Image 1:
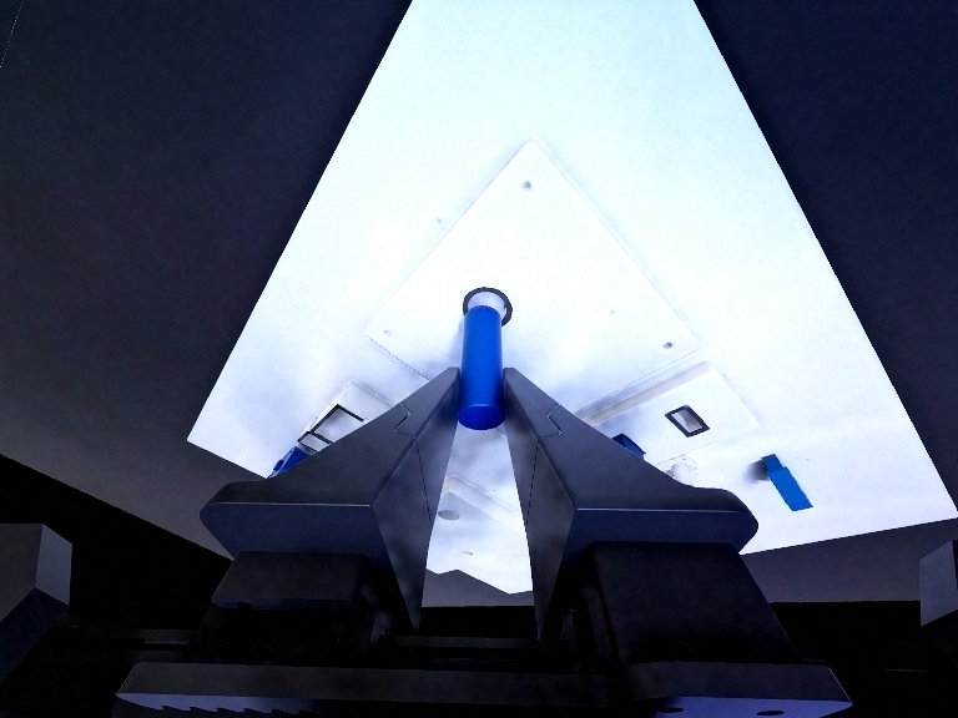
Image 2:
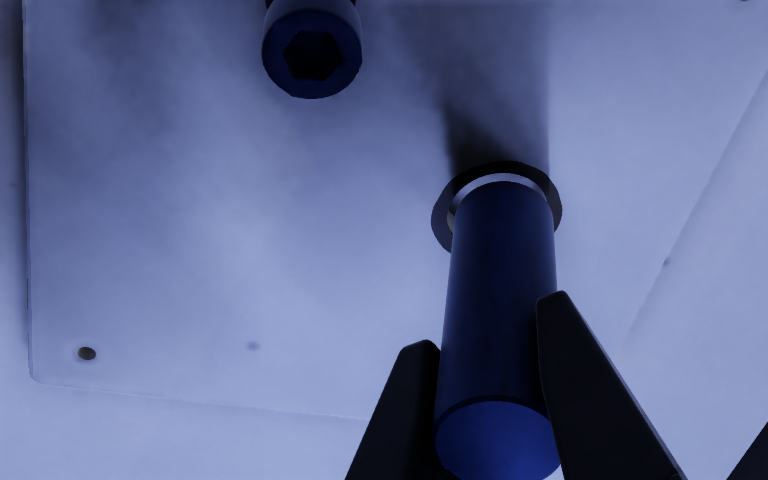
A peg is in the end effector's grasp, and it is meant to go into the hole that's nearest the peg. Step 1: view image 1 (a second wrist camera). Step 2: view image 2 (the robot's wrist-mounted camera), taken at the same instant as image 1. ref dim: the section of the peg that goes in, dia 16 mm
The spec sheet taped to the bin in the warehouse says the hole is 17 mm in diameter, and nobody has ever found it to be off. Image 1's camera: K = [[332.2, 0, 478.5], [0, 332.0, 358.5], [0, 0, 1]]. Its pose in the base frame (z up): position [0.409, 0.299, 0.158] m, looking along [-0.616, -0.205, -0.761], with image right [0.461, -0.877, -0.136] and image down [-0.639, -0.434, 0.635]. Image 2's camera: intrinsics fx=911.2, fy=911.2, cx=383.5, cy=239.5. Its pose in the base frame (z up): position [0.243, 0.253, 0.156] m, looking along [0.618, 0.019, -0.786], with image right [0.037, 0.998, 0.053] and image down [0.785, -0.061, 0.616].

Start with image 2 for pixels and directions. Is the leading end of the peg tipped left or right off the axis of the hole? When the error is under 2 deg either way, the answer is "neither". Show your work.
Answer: Leading end at [503, 221]
30 mm back along its center line: [499, 341]
If it were straight, that would be at [537, 352]
The difference has a component of 34.1 px left
At about 7.34 px/mm, that's 34.1 / 7.34 = 4.6 mm
Its tail end leans asin(4.6 / 30) = 9° that way, so its leading end points right
Answer: Right

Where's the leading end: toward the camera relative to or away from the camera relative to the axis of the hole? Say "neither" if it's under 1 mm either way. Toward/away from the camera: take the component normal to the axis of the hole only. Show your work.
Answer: Image 2: leading end at [503, 221], hole at [497, 215]
Image 1: leading end at [482, 319], hole at [486, 309]
Let g be the gap along the axis, d the offset away from image 2's camera, and s the offset to the right in image 2
s ≈ 0.7 mm
In image 2 it looks 1.3 mm out along the axis: 0.61 g + 0.79 d = 1.3
In image 1 it looks 4.5 mm out along the axis: 0.53 g - 0.85 d - 0.06 s = 4.5
Solving: g = 5.0 mm, d = -2.2 mm
Answer: Toward

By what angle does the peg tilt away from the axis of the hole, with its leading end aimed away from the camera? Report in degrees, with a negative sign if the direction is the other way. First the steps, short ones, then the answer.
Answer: Leading end at [503, 221]
30 mm back along its center line: [499, 341]
If it were straight, that would be at [537, 352]
The difference has a component of 17.2 px toward the camera
At about 5.12 px/mm, that's 17.2 / 5.12 = 3.4 mm
Its tail end leans asin(3.4 / 30) = 7° that way, so its leading end points away from the camera
Answer: 7

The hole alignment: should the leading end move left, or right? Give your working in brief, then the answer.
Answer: Leading end at [503, 221], hole at [497, 215]
Gap along the axis ≈ 5.0 mm
Pushed straight in, it lands at [499, 204]
Its miss has a component of 4.0 px right
Scale that way ≈ 5.98 px/mm
Offset = 4.0 / 5.98 = 0.7 mm
Answer: Left

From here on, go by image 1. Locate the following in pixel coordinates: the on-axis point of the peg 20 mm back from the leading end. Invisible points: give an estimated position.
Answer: [482, 353]

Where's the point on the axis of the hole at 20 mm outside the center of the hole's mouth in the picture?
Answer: [480, 336]

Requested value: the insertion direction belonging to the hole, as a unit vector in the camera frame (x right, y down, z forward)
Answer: [0.14, -0.63, 0.76]

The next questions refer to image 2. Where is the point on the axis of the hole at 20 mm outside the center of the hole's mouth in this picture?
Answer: [517, 293]

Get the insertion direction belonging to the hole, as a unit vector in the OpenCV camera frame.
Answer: [-0.05, -0.62, 0.79]

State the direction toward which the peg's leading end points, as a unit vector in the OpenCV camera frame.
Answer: [0.13, -0.56, 0.82]

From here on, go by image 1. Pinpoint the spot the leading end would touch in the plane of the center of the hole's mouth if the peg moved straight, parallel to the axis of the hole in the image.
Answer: [484, 313]

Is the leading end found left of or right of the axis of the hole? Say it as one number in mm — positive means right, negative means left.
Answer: -0.8
